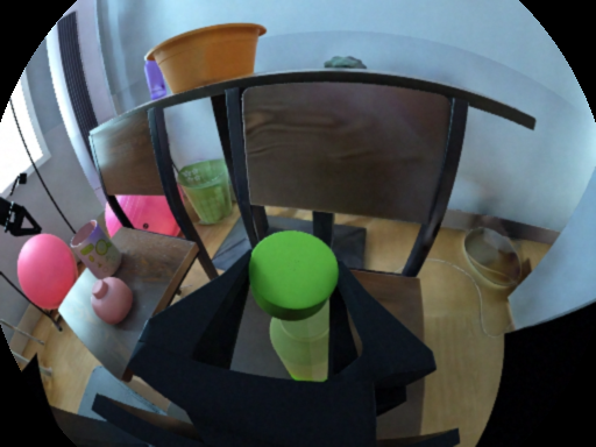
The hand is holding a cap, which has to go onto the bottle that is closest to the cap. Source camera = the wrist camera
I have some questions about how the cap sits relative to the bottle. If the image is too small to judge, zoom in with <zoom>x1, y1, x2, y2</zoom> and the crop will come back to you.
<zoom>240, 230, 390, 380</zoom>
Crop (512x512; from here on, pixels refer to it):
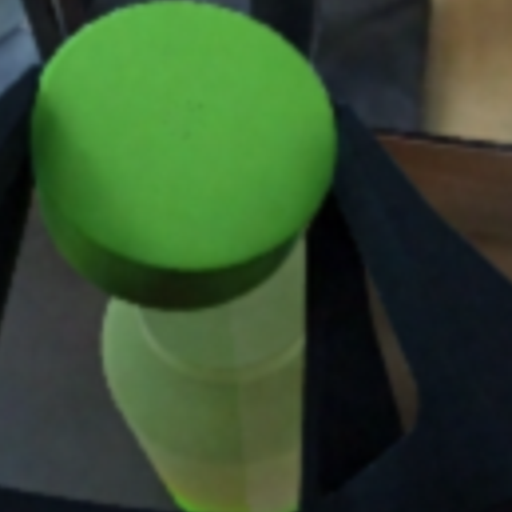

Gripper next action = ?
Swing the cap's tail end 10° to the left and 8° further from the camera, pivoting on its bottom. Move the cap 7.5 mm to the right and 2.1 mm nearer to the camera. Then guide it straight on.

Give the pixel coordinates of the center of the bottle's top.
(226,281)

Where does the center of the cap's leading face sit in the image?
(174,181)

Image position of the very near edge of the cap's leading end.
(187,312)

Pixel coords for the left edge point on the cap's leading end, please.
(37,187)

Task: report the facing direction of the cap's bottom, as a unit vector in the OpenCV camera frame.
[-0.11, 0.66, 0.75]

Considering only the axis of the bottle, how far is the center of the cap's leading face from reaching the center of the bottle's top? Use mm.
40.2 mm

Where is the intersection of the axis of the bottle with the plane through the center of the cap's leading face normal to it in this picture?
(217,185)

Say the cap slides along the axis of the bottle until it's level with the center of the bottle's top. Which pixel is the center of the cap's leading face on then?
(191,277)

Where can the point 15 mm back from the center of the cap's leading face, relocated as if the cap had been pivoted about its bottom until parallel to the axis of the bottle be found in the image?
(165,131)
